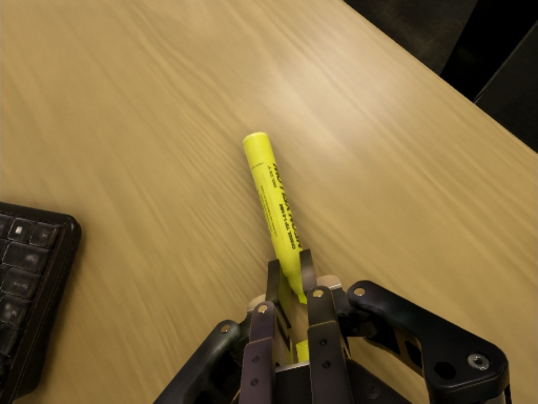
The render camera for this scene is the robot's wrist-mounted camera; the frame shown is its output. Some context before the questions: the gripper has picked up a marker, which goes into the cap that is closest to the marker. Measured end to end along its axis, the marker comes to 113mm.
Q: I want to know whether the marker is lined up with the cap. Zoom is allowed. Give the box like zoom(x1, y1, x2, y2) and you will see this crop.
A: zoom(250, 260, 360, 370)
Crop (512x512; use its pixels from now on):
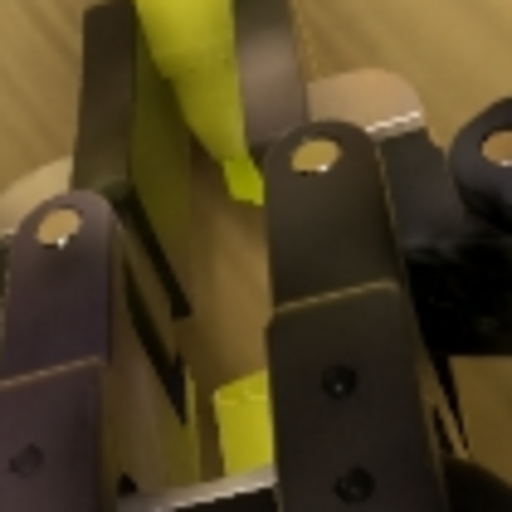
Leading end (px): [263, 208]
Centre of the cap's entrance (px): [267, 382]
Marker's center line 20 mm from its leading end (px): [217, 56]
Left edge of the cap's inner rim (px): [218, 396]
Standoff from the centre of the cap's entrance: 20.5 mm
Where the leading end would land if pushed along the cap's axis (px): [310, 374]
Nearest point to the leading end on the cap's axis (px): [222, 218]
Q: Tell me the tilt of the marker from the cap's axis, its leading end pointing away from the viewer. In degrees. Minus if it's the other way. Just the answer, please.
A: 4
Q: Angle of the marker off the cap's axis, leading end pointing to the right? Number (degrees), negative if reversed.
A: 1
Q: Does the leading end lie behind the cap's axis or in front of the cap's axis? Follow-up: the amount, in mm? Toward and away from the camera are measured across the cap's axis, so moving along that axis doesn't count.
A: Can't tell exactly from this view: somewhere between 12.0 mm in front and 1.0 mm behind. A closer look or another angle would help.
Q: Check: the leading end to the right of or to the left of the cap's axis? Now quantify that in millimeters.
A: Right, 5.5 mm
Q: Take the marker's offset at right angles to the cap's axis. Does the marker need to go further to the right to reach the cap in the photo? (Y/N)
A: N
